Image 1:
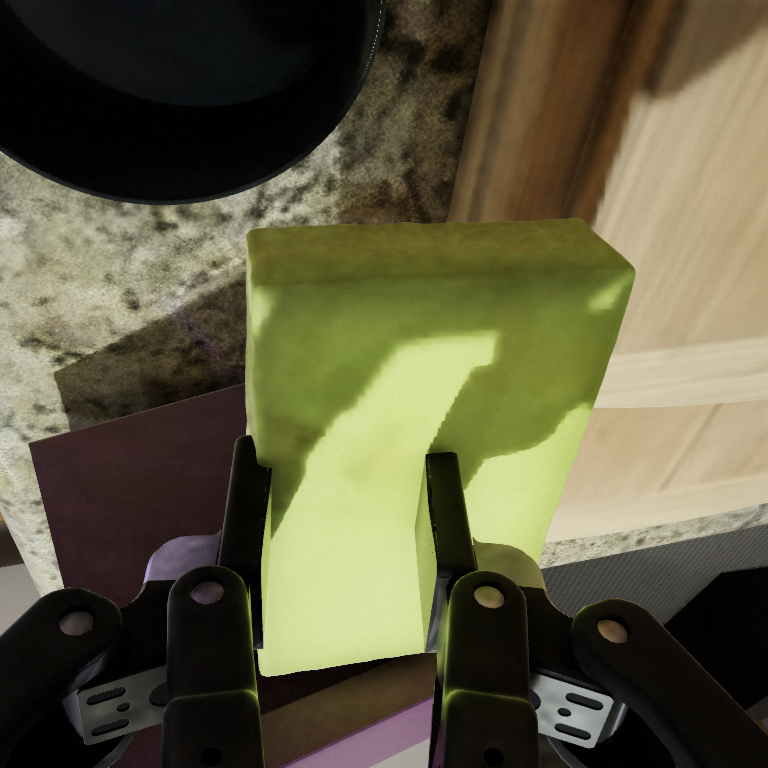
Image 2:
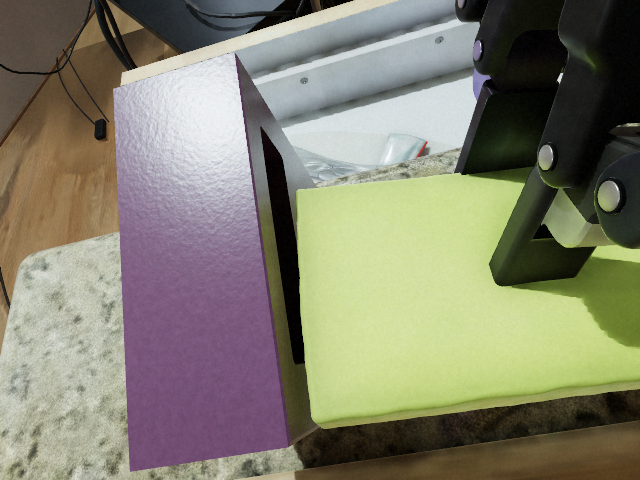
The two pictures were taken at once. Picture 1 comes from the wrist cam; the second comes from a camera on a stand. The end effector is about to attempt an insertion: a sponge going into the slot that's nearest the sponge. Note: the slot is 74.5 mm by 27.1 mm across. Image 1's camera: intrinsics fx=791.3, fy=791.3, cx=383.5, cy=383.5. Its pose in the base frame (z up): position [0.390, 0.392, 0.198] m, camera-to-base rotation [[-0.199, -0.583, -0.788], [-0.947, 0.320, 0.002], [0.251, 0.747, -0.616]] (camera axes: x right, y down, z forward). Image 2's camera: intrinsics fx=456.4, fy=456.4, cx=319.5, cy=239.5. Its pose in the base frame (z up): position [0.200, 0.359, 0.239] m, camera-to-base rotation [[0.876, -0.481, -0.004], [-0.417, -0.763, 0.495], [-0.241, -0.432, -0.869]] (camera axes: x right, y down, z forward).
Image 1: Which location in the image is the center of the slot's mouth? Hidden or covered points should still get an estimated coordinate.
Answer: (306,642)
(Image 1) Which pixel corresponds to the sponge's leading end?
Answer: (385,625)
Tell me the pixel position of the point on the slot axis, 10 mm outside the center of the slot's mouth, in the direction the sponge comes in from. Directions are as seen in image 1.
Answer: (308,626)
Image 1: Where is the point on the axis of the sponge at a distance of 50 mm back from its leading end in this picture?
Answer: (404,497)
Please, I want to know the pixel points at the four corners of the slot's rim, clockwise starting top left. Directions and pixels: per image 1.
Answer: (152,651), (407,551), (452,633), (183,752)
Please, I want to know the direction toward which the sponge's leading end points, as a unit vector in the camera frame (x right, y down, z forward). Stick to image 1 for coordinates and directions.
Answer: [-0.09, 0.78, 0.62]
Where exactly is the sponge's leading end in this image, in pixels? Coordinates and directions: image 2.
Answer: (302,304)
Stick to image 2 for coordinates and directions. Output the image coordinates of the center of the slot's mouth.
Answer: (287,244)
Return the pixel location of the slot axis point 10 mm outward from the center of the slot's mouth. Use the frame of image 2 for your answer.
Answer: (317,237)
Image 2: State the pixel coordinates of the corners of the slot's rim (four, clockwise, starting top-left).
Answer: (258,121), (283,157), (316,363), (293,364)
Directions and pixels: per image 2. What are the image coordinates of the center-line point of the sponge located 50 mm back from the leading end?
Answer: (473,284)
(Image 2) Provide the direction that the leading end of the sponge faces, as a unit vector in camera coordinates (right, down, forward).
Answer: [-0.99, 0.12, 0.02]
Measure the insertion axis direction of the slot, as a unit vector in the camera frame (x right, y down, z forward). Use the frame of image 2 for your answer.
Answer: [-0.96, 0.22, 0.16]
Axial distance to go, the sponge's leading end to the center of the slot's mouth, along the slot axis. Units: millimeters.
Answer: 2.9 mm
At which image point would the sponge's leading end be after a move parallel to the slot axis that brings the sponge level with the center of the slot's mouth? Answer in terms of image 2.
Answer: (292,306)
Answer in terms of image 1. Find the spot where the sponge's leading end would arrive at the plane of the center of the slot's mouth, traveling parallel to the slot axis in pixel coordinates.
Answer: (384,630)
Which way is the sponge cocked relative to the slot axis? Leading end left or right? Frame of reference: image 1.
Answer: Right
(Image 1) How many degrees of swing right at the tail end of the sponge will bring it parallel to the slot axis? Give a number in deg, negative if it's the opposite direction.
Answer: 2.4
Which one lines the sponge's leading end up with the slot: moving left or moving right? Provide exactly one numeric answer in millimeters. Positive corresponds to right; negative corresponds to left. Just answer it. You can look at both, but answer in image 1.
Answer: -19.9
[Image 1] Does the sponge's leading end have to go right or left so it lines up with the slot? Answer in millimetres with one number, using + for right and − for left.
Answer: -19.9
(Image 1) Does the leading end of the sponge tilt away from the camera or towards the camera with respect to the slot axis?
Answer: Towards
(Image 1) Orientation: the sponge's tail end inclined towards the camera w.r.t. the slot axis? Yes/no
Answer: No
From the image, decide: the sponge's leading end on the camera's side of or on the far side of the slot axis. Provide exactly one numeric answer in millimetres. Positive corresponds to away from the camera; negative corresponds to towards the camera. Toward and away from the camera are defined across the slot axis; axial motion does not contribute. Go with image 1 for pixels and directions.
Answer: 7.0
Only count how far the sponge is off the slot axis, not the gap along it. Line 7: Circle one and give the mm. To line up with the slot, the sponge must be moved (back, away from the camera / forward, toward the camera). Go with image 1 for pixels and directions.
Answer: Forward, toward the camera, 7.0 mm
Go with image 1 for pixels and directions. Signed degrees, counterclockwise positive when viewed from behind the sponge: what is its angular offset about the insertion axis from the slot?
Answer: -12.8
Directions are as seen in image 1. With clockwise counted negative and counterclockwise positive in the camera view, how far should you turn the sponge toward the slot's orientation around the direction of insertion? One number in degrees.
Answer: +12.8°
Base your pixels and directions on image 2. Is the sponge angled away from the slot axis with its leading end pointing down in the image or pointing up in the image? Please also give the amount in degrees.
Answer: Up, 5.6 degrees
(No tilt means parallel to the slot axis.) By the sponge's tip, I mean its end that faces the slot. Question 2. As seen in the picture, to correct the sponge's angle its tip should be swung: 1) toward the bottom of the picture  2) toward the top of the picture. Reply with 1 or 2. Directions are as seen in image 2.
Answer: 1
